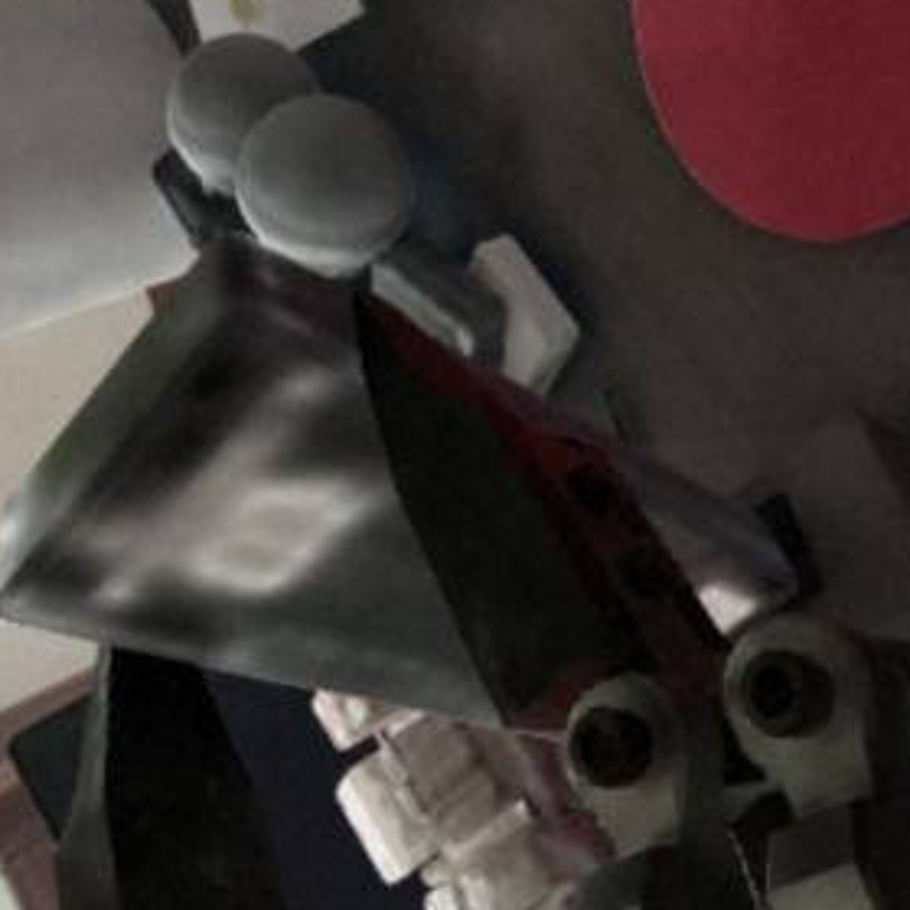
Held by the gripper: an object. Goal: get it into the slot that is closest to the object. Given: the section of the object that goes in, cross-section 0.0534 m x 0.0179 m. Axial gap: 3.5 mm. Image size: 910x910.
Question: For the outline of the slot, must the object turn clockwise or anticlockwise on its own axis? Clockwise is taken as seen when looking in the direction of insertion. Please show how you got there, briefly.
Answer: Across its leading end, its midline runs from (583, 709) to (785, 553)
Matched to the slot, that would run from (579, 693) to (793, 568)
So it's rolled about 7° anticlockwise
=> Clockwise
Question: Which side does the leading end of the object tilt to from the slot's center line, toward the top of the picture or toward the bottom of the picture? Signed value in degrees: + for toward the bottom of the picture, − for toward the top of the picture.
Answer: 1
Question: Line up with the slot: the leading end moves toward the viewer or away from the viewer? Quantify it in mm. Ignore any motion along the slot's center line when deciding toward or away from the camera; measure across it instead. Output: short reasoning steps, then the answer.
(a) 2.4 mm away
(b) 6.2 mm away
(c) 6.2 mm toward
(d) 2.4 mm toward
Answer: Leading end at (679, 635), slot at (688, 616)
Gap along the axis ≈ 3.5 mm
Pushed straight in, it lands at (691, 639)
Its miss has a component of 9.3 px toward the viewer
Scale that way ≈ 3.87 px/mm
Offset = 9.3 / 3.87 = 2.4 mm
=> a
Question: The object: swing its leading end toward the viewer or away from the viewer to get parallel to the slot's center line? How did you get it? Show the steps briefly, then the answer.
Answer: Leading end at (679, 635)
50 mm back along its center line: (490, 567)
If it were straight, that would be at (469, 568)
The difference has a component of 18.6 px toward the viewer
At about 3.54 px/mm, that's 18.6 / 3.54 = 5.3 mm
Its back end leans asin(5.3 / 50) = 6° that way, so its leading end points away from the viewer
=> Toward
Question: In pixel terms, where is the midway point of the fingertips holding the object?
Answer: (243, 444)
